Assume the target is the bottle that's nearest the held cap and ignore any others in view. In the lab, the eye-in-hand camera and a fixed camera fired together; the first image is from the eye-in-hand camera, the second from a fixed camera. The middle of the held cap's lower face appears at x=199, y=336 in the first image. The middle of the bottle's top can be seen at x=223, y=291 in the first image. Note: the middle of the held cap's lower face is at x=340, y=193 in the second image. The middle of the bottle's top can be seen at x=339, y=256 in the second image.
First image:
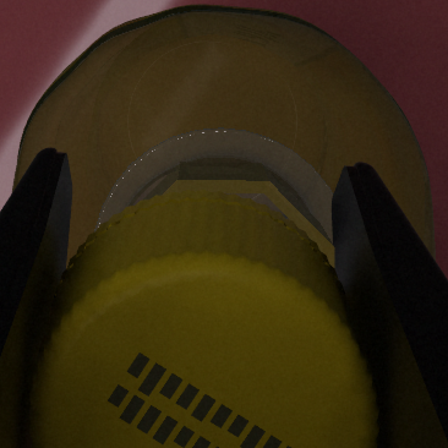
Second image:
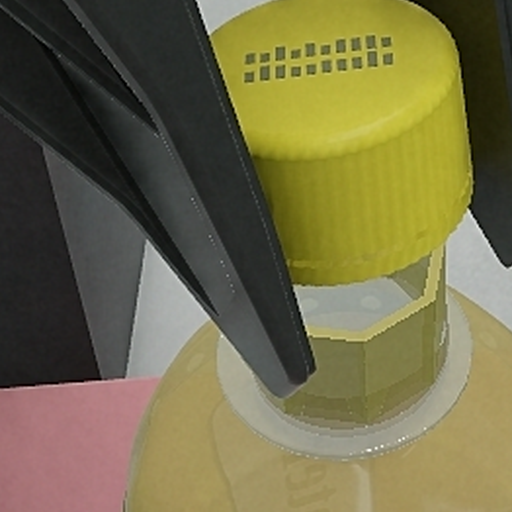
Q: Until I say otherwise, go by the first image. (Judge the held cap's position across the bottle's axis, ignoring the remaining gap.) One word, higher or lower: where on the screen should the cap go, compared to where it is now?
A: higher
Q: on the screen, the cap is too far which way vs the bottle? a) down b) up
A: a
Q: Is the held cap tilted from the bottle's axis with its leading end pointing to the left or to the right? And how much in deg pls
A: left, 1 deg
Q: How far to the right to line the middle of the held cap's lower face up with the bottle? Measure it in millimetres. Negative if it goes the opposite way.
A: 2.6
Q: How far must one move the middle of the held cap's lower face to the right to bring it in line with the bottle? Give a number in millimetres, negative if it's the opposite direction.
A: 2.6
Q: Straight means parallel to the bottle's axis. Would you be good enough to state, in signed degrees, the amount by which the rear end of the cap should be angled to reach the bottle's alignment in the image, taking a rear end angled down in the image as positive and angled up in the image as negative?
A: -8°
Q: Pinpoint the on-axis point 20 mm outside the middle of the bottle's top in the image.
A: x=227, y=342
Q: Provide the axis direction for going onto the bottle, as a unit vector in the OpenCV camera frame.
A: [0.08, 0.05, 1.00]
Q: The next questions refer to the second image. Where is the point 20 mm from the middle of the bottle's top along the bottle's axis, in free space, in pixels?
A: x=332, y=136
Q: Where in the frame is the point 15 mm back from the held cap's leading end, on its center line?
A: x=322, y=92
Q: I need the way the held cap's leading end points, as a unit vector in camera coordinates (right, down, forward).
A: [0.11, 0.79, 0.61]
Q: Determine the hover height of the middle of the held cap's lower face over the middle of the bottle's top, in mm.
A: 6.5 mm
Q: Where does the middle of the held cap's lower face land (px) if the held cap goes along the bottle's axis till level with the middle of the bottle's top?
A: x=342, y=230
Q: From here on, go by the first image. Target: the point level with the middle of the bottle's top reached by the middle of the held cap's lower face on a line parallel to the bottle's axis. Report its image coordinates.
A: x=199, y=319
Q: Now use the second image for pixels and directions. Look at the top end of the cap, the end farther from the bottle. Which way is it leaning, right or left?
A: Left
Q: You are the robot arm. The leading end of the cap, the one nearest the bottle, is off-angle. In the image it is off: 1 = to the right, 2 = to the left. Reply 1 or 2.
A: 1
